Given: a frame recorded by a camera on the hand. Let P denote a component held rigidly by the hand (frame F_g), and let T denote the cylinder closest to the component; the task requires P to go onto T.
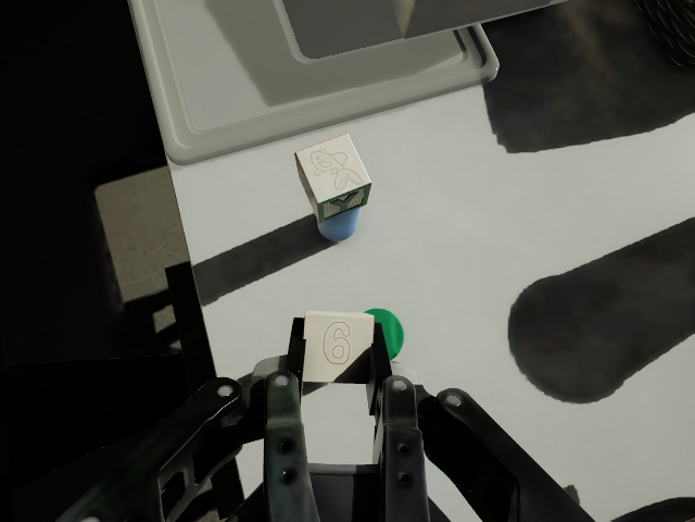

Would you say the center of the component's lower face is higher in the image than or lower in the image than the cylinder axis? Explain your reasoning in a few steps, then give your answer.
Leading end at (333, 340), cylinder at (377, 335)
Gap along the axis ≈ 7.2 mm
Pushed straight on, it lands at (333, 340)
Its miss has a component of 5.4 px down in the image
Scale that way ≈ 1.92 px/mm
Offset = 5.4 / 1.92 = 2.8 mm
So: Lower

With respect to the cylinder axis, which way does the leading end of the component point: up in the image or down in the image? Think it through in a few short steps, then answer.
Leading end at (333, 340)
30 mm back along its center line: (337, 348)
If it were straight, that would be at (333, 339)
The difference has a component of 9.7 px down in the image
At about 2.39 px/mm, that's 9.7 / 2.39 = 4.1 mm
Its tail end leans asin(4.1 / 30) = 8° that way, so its leading end points up in the image
So: Up

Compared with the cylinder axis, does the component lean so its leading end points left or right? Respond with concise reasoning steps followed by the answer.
Leading end at (333, 340)
30 mm back along its center line: (337, 348)
If it were straight, that would be at (333, 339)
The difference has a component of 4.1 px right
At about 2.32 px/mm, that's 4.1 / 2.32 = 1.8 mm
Its tail end leans asin(1.8 / 30) = 3° that way, so its leading end points left
So: Left
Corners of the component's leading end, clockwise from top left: (305, 310), (364, 312), (362, 370), (301, 369)
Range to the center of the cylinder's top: 20.1 cm
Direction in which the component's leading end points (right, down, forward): [-0.10, 0.09, 0.99]
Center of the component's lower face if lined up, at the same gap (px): (379, 335)
